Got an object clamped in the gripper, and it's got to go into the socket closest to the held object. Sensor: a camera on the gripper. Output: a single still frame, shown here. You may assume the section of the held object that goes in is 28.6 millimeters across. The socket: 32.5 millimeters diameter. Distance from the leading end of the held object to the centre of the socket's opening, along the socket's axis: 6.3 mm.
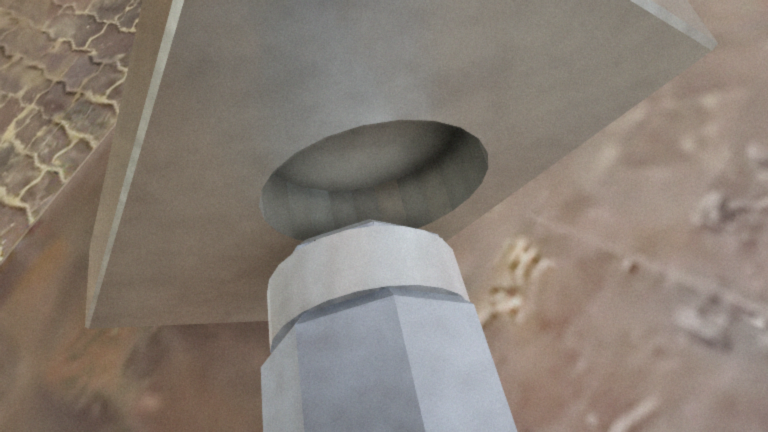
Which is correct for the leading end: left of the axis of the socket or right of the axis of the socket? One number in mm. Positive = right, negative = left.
-4.7
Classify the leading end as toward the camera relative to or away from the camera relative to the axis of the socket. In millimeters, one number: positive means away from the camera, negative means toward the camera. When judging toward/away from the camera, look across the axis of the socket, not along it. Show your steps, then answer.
Leading end at (360, 266), socket at (376, 194)
Gap along the axis ≈ 6.3 mm
Pushed straight in, it lands at (353, 231)
Its miss has a component of 31.0 px away from the camera
Scale that way ≈ 2.95 px/mm
Offset = 31.0 / 2.95 = 10.5 mm
=> 10.5
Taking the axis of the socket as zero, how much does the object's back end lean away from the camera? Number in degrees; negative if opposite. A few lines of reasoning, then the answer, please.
If it were straight, the object would be seen about 69° from end-on
It's seen about 58° from end-on
Its back end leans 69 - 58 = 11° toward the camera, so its leading end points away from the camera
=> -11
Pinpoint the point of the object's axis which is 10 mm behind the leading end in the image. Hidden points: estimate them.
(372, 325)
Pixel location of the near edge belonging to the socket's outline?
(366, 124)
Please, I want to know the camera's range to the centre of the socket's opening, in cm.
6.9 cm
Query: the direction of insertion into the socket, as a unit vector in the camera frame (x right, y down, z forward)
[-0.21, -0.87, 0.44]
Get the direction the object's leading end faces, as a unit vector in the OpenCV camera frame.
[-0.19, -0.78, 0.60]
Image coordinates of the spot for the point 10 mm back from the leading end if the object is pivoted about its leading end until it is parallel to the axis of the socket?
(373, 329)
